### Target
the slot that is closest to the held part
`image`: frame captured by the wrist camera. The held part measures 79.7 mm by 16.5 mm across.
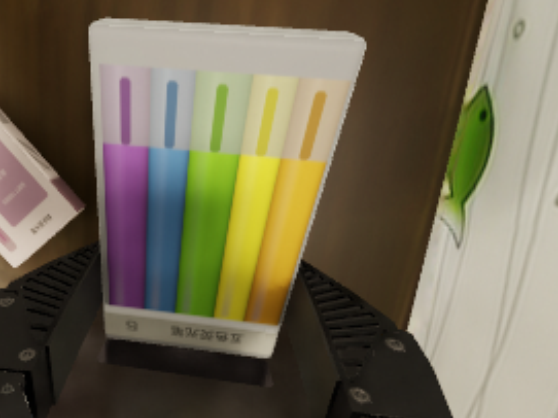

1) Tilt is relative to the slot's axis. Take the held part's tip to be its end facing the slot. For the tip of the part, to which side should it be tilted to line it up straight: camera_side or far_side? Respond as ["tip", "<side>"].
["tip", "camera_side"]
